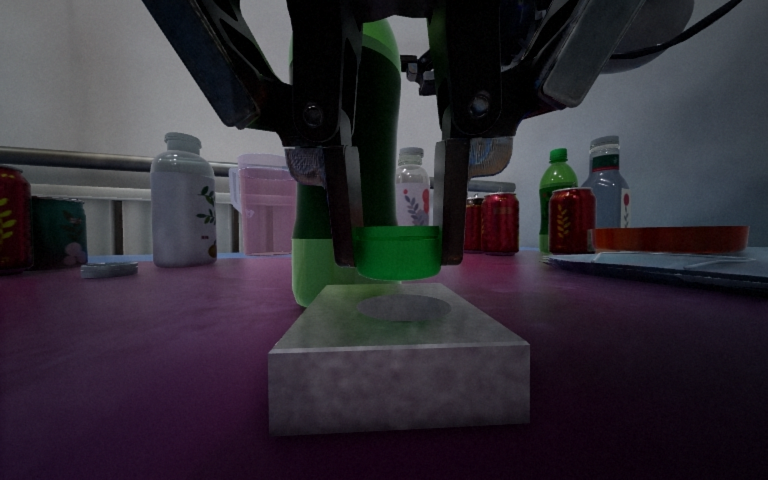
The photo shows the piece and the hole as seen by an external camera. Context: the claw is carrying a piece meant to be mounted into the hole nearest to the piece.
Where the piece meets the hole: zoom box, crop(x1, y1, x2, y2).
crop(310, 190, 490, 370)
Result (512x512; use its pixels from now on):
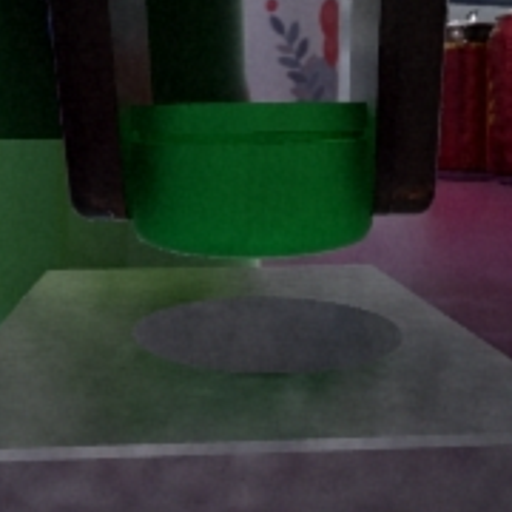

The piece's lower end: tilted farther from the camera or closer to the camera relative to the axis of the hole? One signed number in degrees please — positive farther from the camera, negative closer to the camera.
+1

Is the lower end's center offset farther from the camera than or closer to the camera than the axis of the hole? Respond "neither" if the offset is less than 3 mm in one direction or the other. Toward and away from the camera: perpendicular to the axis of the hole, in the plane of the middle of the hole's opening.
Farther

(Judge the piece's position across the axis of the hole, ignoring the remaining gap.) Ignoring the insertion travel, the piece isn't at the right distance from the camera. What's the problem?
It's too far from the camera.
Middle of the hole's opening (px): (265, 327)
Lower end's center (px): (251, 238)
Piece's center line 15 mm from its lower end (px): (249, 116)
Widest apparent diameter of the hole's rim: 270 px
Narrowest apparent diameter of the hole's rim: 77 px
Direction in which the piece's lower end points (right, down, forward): [0.02, 1.00, 0.04]

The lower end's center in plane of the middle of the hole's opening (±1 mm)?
No
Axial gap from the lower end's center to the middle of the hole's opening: 9.1 mm
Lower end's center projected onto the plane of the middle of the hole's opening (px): (251, 311)
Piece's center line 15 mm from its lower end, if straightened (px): (250, 116)
